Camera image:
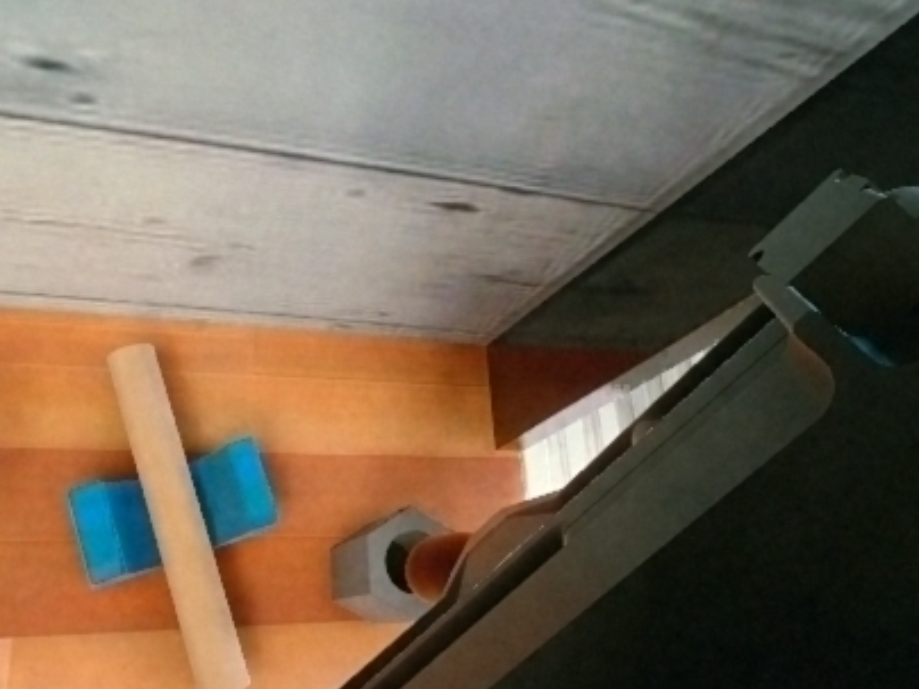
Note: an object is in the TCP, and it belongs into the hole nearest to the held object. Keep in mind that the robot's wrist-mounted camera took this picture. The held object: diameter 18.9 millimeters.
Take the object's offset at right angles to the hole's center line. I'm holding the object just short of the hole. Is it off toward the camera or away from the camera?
It's off toward the camera.
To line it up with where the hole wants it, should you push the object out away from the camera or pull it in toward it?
Push out
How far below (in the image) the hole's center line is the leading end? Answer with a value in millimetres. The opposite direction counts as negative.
4
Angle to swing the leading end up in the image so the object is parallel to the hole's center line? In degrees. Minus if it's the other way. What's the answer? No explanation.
-2
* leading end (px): (432, 570)
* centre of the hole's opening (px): (414, 561)
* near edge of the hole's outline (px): (385, 568)
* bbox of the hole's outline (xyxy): [385, 529, 443, 594]
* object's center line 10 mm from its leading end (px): (445, 569)
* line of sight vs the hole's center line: 21°
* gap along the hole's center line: 26 mm
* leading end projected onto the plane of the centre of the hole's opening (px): (402, 577)
